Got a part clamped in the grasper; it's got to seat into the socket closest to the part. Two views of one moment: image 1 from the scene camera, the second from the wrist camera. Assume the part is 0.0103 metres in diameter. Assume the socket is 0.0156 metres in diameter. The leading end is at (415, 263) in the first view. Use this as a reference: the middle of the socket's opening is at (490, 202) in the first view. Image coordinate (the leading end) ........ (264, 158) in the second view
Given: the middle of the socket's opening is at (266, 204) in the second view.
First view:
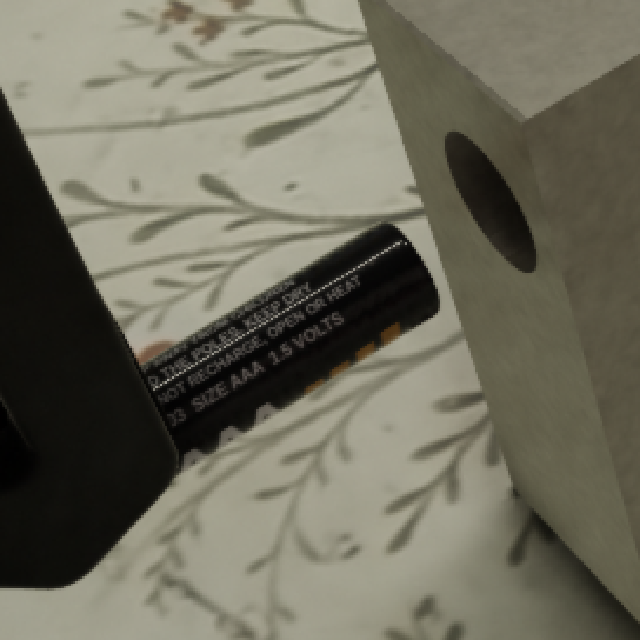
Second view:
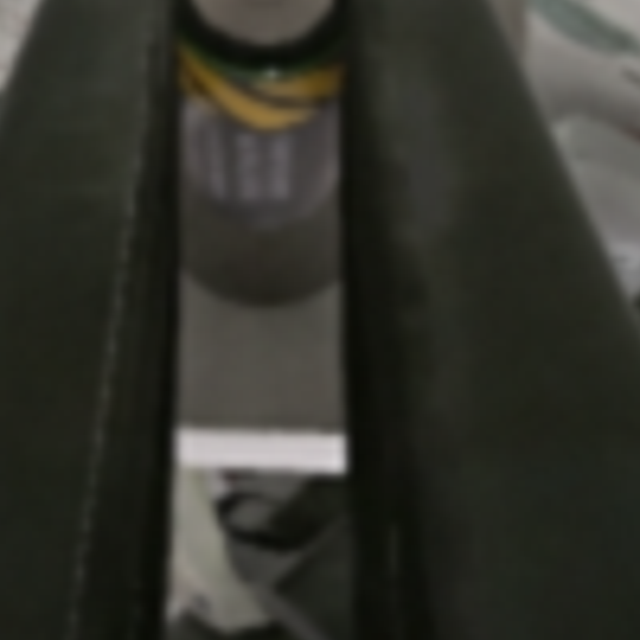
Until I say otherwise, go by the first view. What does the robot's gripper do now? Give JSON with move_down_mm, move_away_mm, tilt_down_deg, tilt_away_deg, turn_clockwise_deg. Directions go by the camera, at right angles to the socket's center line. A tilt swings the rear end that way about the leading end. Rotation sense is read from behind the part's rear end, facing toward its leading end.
{"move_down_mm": -1.3, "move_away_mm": -0.9, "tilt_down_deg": 0, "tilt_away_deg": 0, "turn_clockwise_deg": 0}
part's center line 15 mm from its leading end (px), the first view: (278, 347)
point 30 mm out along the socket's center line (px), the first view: (216, 366)
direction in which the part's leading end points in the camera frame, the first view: [0.80, -0.48, 0.35]
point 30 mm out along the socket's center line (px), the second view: (266, 113)
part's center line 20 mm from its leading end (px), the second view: (264, 88)
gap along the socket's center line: 9 mm
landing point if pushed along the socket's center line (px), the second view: (264, 183)
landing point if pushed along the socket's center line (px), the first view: (494, 215)
